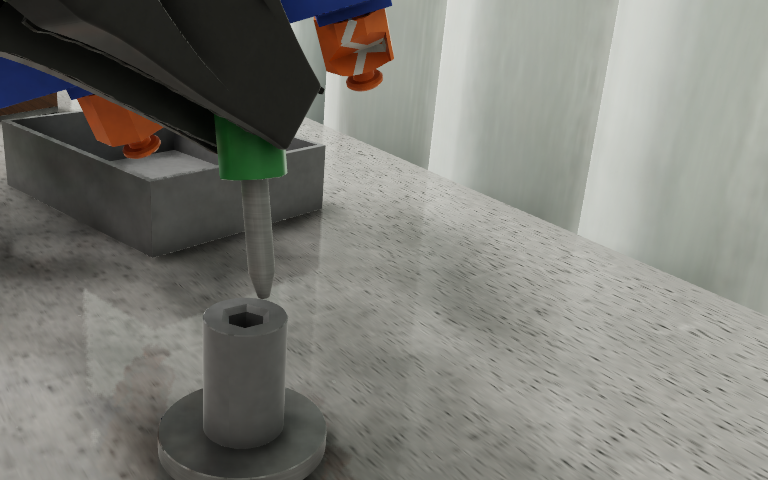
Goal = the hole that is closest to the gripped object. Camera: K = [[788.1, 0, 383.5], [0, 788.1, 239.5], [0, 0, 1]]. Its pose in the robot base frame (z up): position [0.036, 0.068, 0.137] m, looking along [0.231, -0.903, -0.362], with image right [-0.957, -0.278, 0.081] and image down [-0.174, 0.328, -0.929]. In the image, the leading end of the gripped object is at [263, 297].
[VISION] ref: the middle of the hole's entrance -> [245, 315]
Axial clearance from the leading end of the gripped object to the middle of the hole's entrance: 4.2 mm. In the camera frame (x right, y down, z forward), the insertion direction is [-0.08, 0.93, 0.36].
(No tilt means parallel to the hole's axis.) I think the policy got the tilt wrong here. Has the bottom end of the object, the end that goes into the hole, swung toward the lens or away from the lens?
toward

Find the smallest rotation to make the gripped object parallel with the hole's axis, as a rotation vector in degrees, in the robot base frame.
[-8, -10, 0]

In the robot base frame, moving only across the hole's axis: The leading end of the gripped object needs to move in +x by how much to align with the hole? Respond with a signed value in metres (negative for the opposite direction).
+0.0032

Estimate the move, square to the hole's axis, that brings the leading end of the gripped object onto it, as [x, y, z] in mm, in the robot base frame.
[3.2, 4.0, 0.0]

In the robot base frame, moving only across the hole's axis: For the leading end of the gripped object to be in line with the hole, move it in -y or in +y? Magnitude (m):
+y, 0.0040 m

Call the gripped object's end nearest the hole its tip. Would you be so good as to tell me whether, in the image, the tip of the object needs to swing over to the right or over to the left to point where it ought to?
It needs to swing 6° over to the left.

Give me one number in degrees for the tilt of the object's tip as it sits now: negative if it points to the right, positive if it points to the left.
-6°

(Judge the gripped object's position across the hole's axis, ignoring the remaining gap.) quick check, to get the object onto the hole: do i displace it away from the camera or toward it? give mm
toward the camera, 2.3 mm
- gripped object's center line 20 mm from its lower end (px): [257, 222]
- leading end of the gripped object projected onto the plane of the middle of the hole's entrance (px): [263, 311]
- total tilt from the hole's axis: 13°
